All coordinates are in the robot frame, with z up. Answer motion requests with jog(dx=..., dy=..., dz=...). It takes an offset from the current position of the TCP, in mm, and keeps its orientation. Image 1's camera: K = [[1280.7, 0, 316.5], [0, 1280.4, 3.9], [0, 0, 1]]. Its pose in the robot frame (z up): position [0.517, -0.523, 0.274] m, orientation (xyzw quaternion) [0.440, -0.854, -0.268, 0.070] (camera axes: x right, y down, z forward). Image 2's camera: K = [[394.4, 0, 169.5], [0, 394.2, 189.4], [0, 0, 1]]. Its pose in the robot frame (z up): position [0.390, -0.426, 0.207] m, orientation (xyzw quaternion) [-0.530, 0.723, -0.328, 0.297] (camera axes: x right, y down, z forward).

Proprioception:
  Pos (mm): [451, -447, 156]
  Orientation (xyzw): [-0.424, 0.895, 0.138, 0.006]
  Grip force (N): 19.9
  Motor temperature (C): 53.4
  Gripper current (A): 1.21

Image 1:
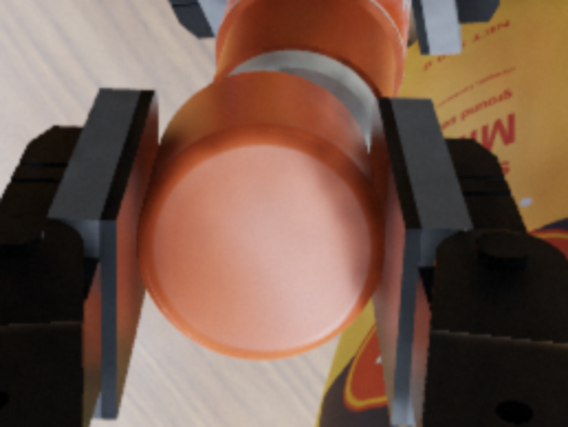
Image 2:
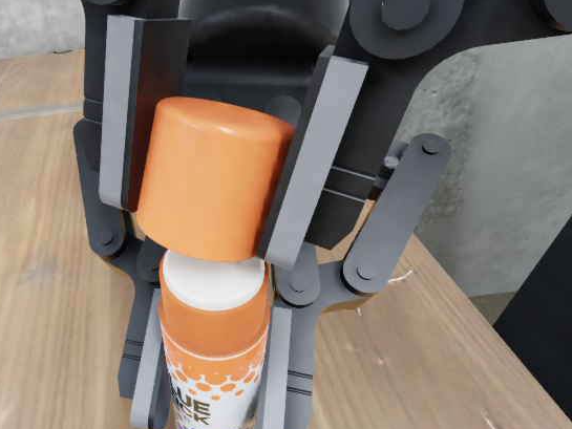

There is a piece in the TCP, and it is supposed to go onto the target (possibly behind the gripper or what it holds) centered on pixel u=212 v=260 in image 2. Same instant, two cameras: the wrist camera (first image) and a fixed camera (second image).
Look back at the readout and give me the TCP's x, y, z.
[451, -447, 156]
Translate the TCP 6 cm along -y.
jog(dx=0, dy=-60, dz=0)
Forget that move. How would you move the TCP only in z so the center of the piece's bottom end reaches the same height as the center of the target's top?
jog(dx=0, dy=0, dz=-9)
